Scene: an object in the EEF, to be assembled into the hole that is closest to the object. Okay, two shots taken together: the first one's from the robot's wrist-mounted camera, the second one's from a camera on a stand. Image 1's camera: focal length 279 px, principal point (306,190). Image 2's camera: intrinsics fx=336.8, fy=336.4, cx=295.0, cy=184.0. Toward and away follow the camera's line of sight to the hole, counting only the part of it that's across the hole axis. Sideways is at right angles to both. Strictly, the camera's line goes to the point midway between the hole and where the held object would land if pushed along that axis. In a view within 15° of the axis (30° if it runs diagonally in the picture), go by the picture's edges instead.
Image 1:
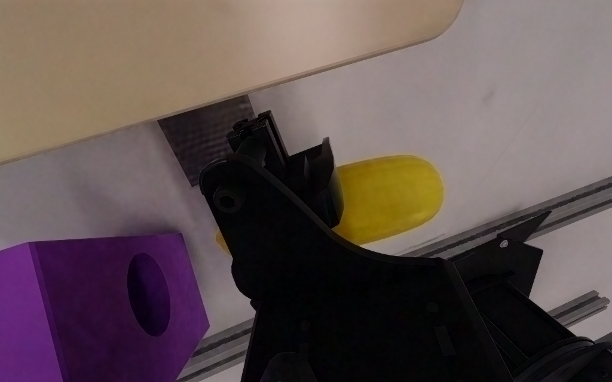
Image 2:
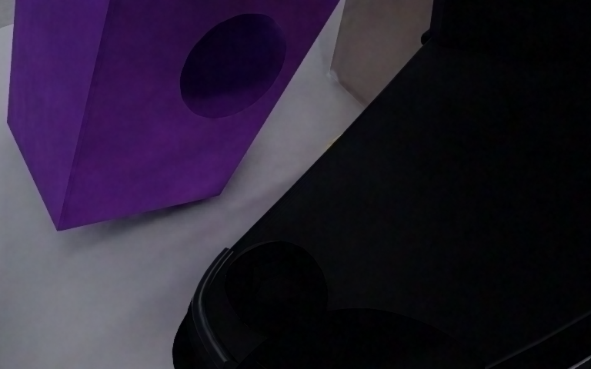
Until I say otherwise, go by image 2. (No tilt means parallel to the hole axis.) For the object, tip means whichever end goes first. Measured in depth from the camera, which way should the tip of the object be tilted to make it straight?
Toward the camera
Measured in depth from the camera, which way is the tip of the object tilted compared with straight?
Away from the camera
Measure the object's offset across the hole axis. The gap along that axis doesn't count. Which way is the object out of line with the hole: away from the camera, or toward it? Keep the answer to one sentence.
It is out of line away from the camera.
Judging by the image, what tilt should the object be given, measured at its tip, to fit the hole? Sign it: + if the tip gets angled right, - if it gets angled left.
13.2°
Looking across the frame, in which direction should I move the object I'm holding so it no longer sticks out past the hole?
To the left.
